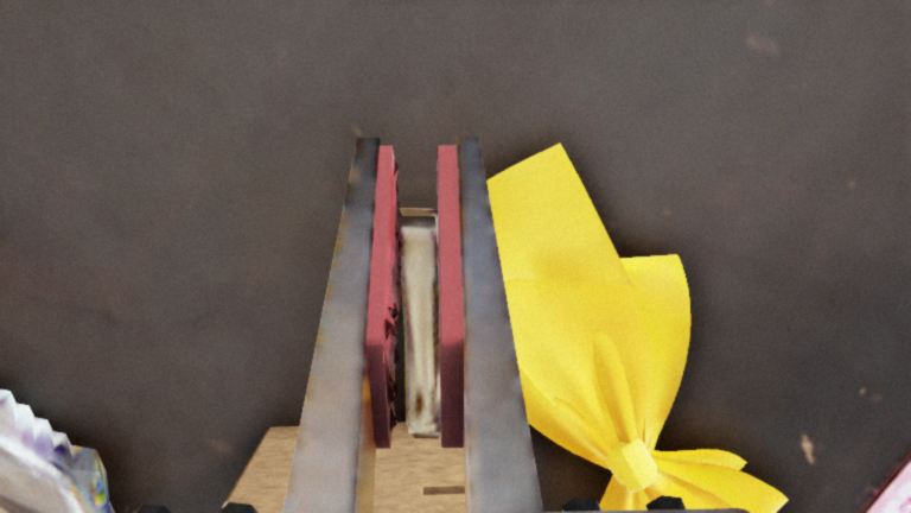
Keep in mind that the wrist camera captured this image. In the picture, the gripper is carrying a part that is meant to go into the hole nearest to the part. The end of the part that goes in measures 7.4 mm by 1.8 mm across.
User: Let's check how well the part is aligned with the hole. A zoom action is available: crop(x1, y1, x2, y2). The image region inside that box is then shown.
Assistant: crop(270, 183, 600, 513)
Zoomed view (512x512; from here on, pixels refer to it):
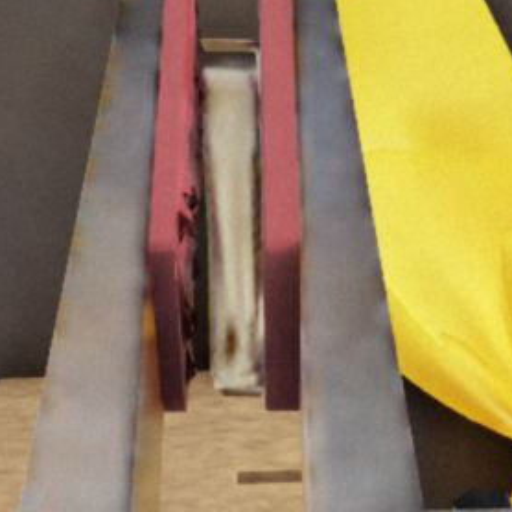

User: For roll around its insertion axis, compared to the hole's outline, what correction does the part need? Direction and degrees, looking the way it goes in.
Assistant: Counterclockwise 6°

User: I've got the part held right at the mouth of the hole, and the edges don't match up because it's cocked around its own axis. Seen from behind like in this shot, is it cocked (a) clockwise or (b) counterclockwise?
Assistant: a

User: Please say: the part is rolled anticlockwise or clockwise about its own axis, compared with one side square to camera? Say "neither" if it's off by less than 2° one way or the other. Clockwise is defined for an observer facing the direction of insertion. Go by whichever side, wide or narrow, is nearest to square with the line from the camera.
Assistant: clockwise

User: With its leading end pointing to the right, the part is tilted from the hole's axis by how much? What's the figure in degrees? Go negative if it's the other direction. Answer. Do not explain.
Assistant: -1

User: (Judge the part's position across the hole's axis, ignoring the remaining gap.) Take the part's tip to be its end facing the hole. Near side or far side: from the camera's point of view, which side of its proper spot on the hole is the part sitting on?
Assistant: Far side

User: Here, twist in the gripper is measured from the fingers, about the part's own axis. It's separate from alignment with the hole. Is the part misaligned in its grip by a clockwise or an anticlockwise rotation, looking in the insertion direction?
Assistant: Clockwise

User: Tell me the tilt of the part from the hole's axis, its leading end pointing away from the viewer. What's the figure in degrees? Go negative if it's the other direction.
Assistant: 18

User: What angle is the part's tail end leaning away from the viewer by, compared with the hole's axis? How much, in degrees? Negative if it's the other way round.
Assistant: -18

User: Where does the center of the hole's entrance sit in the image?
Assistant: (273, 476)

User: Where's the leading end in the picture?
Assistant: (241, 394)

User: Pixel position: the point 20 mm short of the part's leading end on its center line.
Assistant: (236, 251)

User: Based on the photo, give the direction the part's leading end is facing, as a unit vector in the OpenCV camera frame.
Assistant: [0.01, 0.89, 0.45]

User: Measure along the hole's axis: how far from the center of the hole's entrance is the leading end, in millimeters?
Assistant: 6.3 mm

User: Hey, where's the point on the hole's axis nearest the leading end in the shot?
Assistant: (271, 423)

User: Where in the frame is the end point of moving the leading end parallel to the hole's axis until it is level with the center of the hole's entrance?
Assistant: (244, 445)

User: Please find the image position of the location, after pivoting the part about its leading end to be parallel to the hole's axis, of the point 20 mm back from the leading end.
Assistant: (234, 230)
